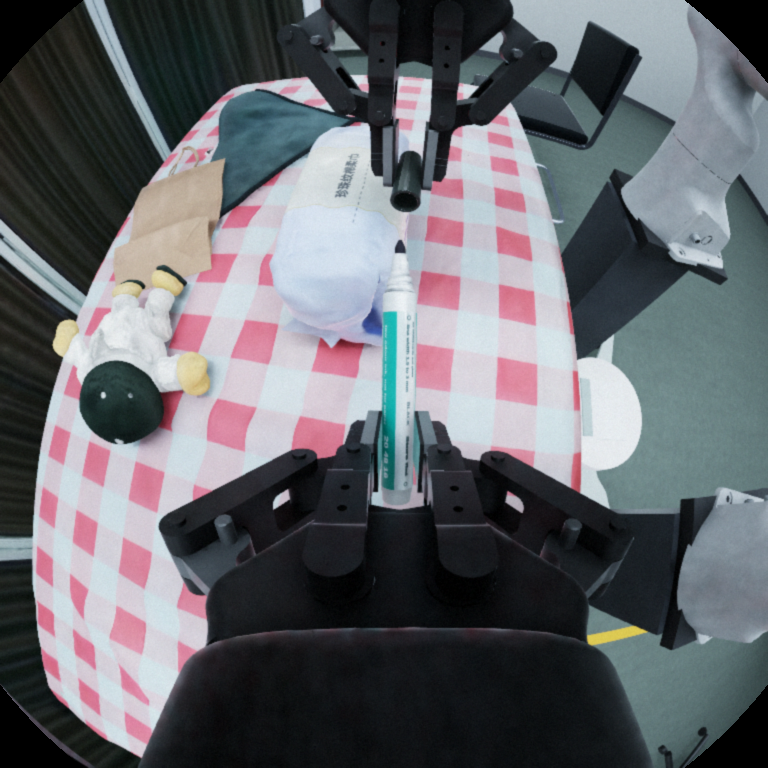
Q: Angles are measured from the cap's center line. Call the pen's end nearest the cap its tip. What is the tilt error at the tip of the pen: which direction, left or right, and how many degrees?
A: Left, 6°
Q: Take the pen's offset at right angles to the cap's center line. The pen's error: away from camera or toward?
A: Toward the camera.
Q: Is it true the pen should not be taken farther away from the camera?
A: No
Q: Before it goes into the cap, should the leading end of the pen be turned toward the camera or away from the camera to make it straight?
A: away
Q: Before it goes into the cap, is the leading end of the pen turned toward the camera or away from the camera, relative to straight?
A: toward
